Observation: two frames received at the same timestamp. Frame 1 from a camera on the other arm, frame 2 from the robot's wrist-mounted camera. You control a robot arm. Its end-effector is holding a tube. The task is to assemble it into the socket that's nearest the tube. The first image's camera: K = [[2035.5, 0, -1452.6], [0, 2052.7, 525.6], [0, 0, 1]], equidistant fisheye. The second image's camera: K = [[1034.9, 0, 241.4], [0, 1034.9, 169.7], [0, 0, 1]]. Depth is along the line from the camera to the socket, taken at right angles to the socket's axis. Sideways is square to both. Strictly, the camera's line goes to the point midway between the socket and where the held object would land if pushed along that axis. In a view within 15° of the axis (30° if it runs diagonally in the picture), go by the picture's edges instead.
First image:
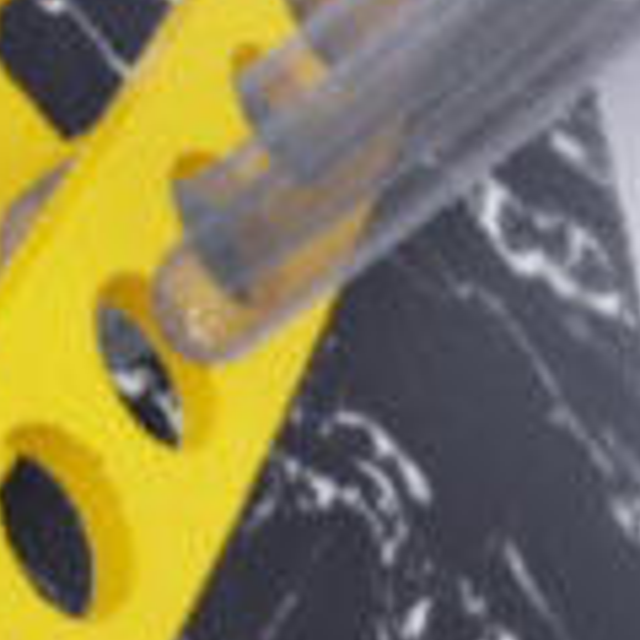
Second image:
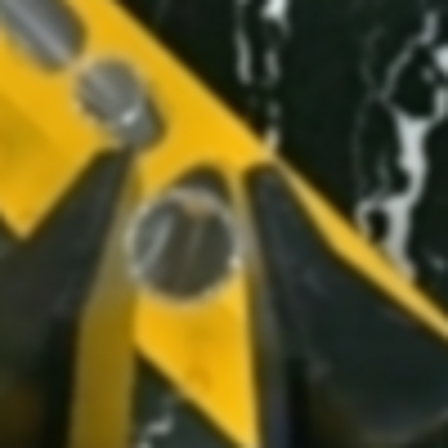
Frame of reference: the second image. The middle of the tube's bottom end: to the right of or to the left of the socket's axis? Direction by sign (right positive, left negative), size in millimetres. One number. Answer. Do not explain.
-3.4
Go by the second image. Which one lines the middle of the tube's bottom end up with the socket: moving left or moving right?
right
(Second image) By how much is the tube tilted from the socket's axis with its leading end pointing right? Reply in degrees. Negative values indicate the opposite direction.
+1
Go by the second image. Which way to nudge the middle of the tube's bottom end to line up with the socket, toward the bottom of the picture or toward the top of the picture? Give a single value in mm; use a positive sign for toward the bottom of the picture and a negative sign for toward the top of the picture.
+1.3
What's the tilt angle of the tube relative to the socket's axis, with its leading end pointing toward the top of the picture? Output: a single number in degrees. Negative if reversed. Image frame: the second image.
+3
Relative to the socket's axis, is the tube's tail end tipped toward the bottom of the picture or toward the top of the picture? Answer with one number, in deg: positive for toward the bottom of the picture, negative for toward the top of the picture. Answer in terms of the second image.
+3
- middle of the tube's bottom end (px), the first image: (169, 329)
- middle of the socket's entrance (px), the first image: (158, 360)
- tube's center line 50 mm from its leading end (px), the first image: (456, 98)
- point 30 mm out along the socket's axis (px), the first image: (337, 239)
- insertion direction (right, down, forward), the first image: [-0.09, 0.36, 0.93]
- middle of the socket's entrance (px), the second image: (215, 196)
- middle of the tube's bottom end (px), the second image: (203, 191)
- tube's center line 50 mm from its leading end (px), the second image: (199, 202)
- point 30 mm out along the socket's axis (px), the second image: (217, 195)
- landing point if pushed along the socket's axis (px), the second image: (203, 191)
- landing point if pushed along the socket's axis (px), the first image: (159, 336)
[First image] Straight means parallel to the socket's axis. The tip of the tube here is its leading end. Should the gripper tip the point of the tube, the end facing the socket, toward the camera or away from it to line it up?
Toward the camera
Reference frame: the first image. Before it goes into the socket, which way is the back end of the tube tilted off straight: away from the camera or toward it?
The back end is tilted 2° toward the camera.
